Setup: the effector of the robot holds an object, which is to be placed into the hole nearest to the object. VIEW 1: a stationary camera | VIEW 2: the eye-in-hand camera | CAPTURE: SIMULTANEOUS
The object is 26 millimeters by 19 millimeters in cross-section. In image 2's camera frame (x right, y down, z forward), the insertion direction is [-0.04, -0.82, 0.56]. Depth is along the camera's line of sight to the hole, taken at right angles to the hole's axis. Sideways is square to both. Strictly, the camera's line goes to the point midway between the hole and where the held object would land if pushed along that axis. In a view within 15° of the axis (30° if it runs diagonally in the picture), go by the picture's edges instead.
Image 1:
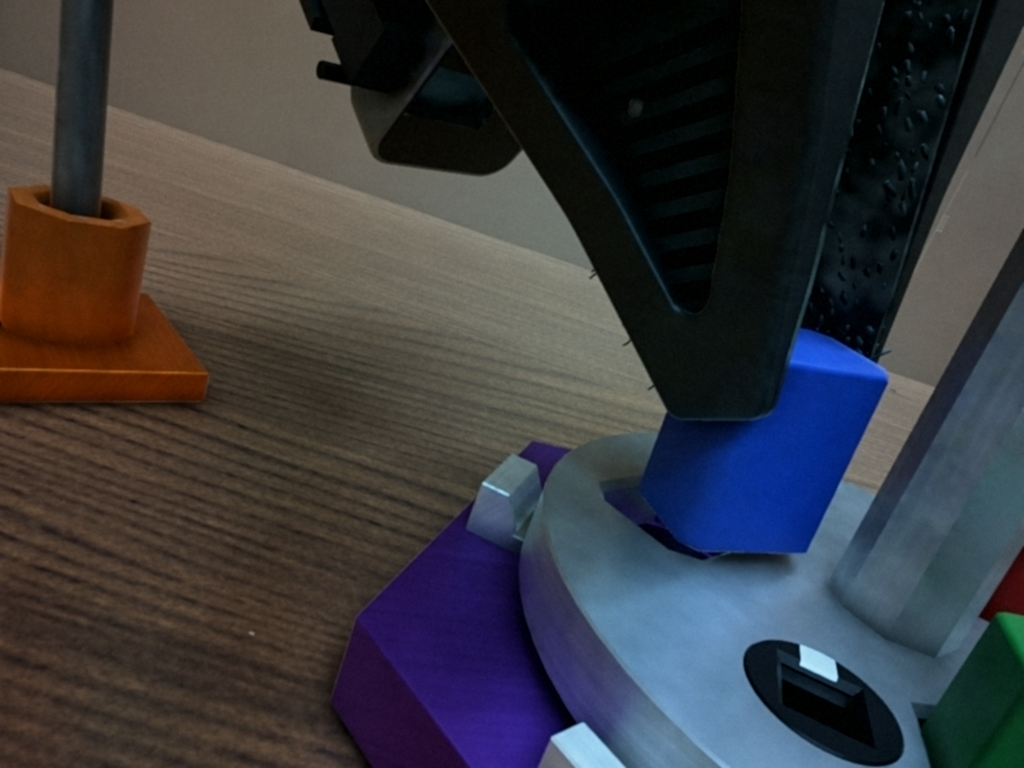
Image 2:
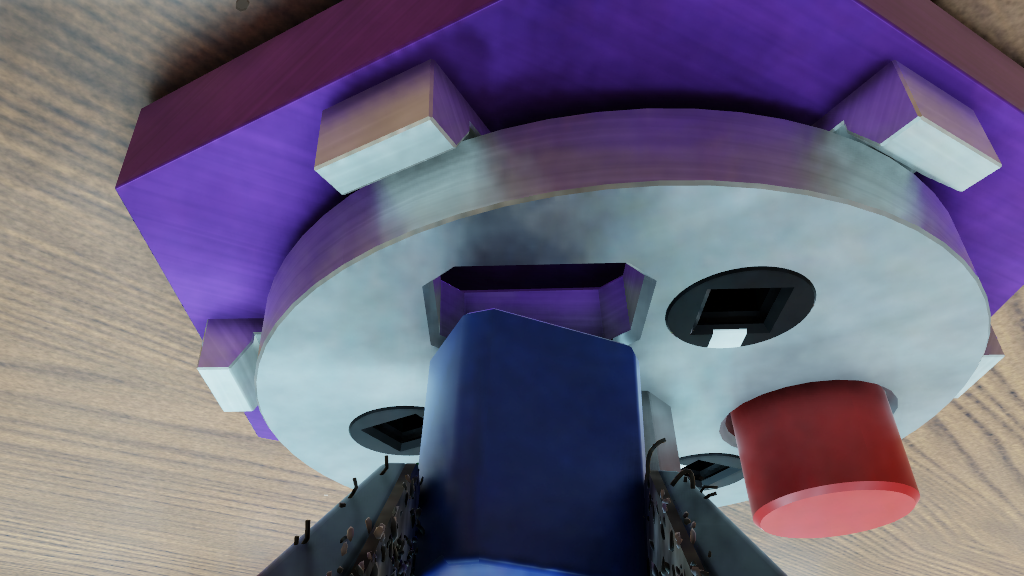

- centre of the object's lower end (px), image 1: (720, 520)
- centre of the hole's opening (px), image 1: (685, 510)
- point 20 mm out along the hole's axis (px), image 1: (732, 407)
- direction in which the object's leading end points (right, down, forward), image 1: [-0.25, 0.90, 0.37]
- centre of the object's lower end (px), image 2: (533, 355)
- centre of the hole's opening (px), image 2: (537, 314)
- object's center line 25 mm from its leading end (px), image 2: (529, 534)
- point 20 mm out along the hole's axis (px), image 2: (546, 455)
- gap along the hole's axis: 2.5 mm
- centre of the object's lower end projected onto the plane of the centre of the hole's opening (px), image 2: (532, 339)
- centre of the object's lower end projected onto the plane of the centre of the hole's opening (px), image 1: (714, 533)

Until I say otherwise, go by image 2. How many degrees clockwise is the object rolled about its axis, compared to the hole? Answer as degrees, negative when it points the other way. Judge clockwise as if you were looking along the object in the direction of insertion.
23

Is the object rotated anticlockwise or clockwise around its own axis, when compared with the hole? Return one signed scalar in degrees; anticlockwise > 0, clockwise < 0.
-23

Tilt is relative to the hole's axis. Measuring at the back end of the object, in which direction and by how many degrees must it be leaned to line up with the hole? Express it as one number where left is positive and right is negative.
-4°

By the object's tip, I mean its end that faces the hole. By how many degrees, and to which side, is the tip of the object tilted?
4° to the right

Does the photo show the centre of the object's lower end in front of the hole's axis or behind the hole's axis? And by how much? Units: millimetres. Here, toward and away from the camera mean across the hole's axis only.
behind, 6.6 mm

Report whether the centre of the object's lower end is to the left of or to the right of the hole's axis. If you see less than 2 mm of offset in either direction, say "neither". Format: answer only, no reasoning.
neither

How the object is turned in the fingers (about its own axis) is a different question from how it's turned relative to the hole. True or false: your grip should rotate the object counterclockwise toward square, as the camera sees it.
True

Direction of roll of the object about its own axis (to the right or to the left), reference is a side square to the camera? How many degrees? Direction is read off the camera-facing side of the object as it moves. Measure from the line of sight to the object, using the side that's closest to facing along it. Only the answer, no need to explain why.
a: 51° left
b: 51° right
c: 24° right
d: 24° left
c
